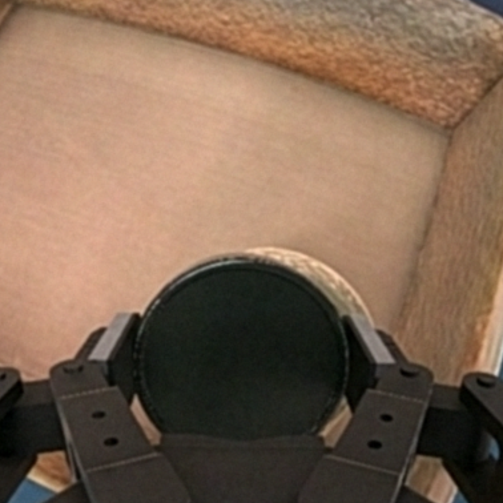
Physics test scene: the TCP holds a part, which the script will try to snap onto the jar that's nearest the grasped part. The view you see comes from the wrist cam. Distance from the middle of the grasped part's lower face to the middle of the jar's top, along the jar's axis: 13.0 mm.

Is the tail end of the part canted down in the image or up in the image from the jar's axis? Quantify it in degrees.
down, 19°

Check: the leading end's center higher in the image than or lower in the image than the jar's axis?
lower

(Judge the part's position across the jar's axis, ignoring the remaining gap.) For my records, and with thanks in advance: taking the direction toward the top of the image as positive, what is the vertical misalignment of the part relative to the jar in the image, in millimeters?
-2.1 mm
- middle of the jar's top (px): x=283, y=348
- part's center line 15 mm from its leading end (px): x=241, y=368
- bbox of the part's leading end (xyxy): [140, 252, 339, 442]
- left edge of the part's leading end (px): x=140, y=353
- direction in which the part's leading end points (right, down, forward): [0.02, -0.21, 0.98]
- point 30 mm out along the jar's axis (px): x=293, y=343
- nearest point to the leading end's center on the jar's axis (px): x=287, y=346
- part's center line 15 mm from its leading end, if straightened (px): x=240, y=351
